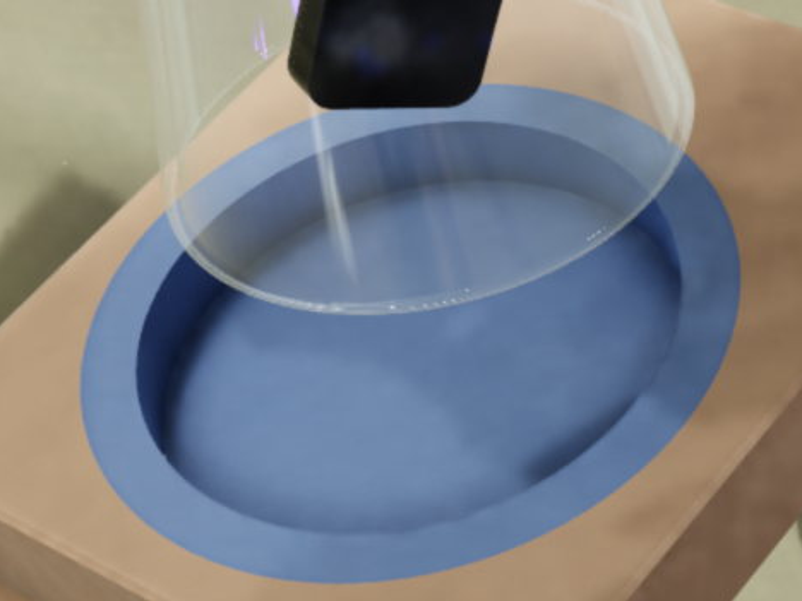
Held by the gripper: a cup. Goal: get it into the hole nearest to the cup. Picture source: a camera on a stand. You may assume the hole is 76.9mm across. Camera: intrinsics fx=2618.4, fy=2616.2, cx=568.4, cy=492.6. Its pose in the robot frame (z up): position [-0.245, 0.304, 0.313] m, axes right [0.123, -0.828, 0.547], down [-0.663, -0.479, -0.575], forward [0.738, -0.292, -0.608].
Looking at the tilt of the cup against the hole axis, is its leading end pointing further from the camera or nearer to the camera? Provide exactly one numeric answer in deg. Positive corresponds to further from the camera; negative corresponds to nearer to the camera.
-5
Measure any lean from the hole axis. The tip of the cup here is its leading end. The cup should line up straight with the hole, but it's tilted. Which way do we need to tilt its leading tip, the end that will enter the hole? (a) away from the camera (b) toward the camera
a
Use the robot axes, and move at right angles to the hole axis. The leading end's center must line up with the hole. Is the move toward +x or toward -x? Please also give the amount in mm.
-x, 25.4 mm
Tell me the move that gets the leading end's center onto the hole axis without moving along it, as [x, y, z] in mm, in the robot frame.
[-25.4, -1.5, -4.3]
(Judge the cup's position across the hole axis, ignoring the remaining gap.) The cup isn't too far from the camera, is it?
Yes, it is.
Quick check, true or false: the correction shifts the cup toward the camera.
True
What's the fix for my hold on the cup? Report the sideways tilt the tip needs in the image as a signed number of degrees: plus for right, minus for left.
3°
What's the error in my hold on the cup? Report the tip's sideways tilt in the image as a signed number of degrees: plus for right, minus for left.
-3°
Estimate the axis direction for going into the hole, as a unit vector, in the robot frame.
[0.16, -0.68, -0.72]
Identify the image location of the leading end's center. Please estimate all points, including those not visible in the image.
[428, 140]
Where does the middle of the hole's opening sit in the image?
[405, 314]
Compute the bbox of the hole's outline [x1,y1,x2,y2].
[136, 122, 681, 533]
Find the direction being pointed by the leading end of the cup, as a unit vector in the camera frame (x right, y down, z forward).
[0.17, 0.71, 0.69]
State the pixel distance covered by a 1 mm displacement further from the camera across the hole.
5.1
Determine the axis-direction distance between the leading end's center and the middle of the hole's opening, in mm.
8.2 mm
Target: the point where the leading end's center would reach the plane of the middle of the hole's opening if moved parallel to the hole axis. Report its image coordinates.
[441, 182]
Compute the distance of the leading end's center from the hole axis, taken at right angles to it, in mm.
25.8 mm
